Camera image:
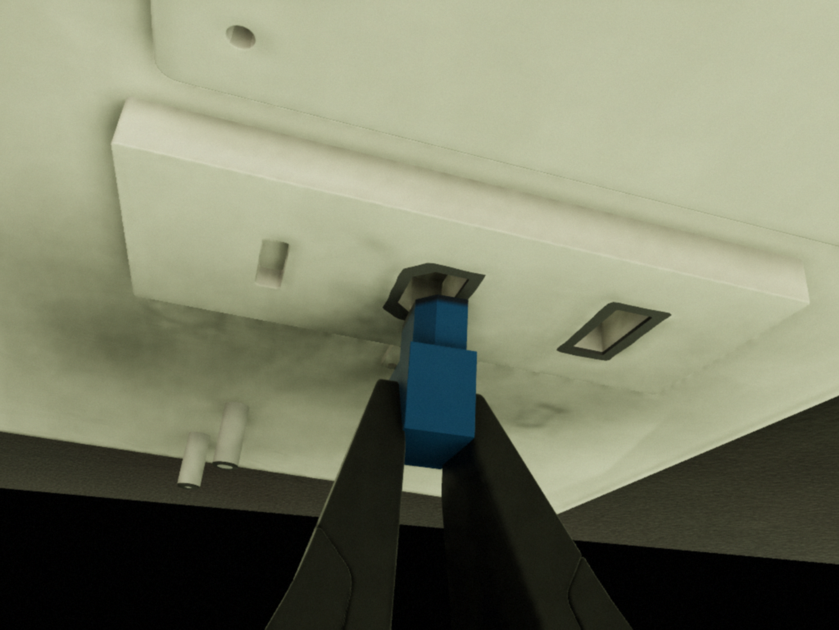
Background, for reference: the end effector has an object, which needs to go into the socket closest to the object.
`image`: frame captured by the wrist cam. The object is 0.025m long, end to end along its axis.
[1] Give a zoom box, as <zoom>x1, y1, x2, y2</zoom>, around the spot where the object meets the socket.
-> <zoom>300, 240, 570, 510</zoom>
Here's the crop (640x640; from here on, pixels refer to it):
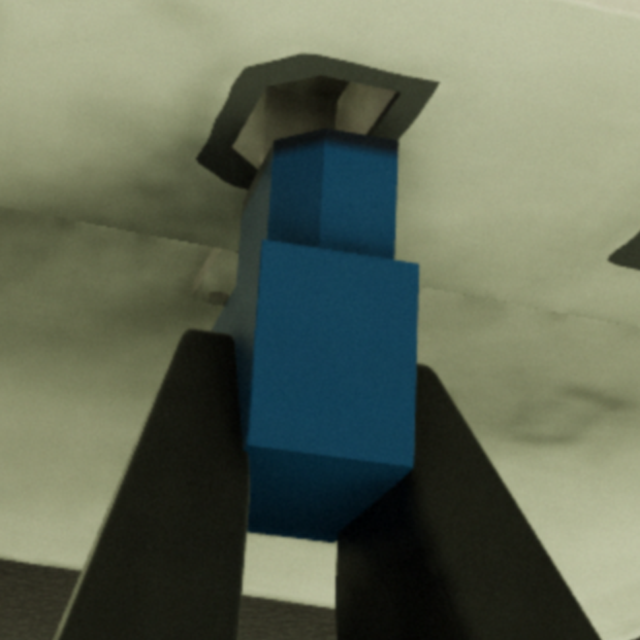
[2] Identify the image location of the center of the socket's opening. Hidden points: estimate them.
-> (305, 133)
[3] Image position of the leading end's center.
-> (312, 180)
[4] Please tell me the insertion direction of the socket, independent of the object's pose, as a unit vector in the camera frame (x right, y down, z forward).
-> [0.08, -0.89, 0.45]
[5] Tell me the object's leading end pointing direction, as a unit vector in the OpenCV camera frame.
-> [0.06, -0.89, 0.45]
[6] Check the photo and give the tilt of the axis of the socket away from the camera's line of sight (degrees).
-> 61.8
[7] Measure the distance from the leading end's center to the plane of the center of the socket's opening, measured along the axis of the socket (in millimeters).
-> 3
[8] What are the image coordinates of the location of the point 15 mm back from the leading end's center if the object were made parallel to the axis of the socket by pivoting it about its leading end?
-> (297, 361)
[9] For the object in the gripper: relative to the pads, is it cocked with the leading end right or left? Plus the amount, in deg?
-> 0.0°
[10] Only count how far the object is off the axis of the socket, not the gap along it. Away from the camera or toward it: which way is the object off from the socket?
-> away
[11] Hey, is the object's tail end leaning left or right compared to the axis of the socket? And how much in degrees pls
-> 1.2° right
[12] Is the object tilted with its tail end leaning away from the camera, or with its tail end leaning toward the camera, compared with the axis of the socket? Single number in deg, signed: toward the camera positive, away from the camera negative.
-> -0.1
